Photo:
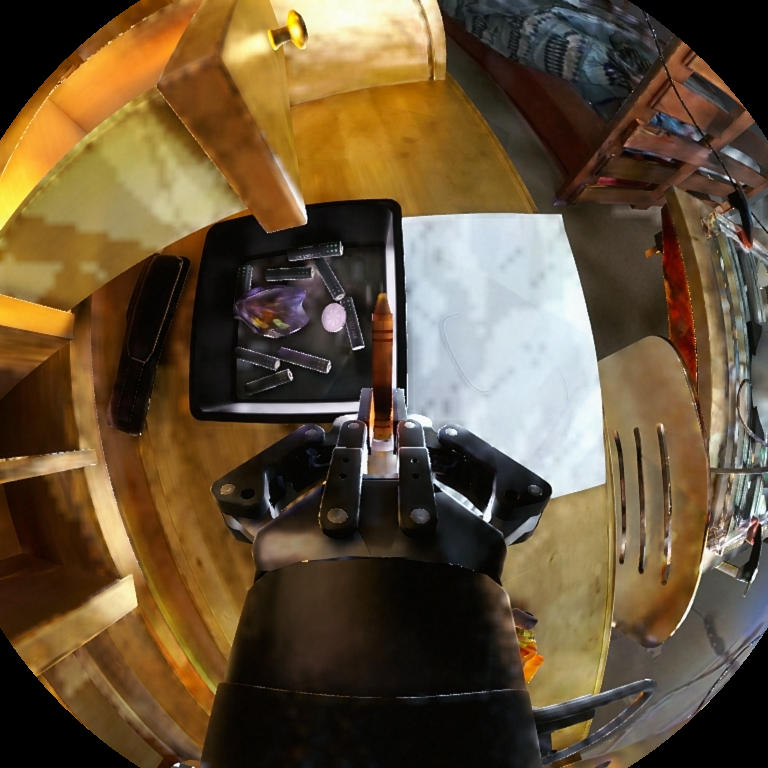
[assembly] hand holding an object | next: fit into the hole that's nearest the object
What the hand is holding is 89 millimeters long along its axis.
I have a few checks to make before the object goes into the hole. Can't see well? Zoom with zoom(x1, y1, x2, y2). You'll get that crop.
zoom(340, 370, 450, 480)
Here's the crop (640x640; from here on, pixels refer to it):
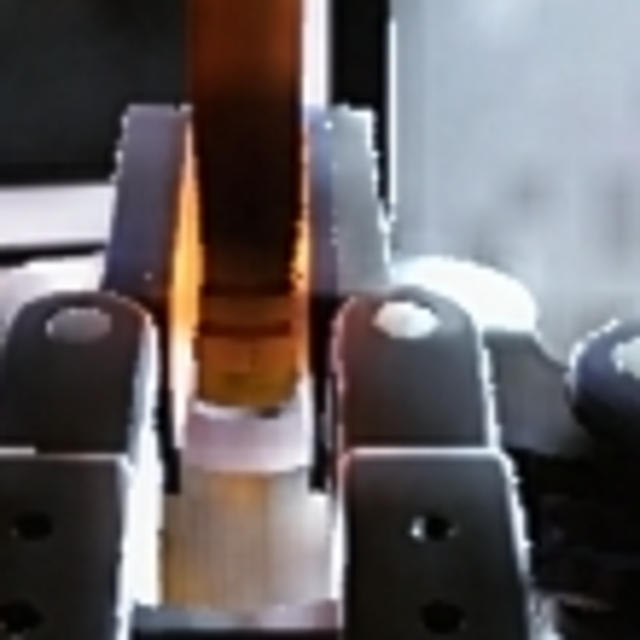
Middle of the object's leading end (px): (245, 399)
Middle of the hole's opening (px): (249, 399)
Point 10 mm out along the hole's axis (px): (248, 325)
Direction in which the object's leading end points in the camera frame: [0.00, 0.93, 0.37]
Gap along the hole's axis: 2.5 mm
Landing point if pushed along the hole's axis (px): (246, 417)
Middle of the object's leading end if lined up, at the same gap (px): (249, 381)
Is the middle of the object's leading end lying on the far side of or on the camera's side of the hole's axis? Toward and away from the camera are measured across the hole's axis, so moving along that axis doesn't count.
Camera's side
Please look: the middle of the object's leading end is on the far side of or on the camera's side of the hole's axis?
Camera's side
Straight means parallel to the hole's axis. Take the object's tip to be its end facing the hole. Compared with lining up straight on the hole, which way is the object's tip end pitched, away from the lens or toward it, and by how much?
Toward the lens, 6°
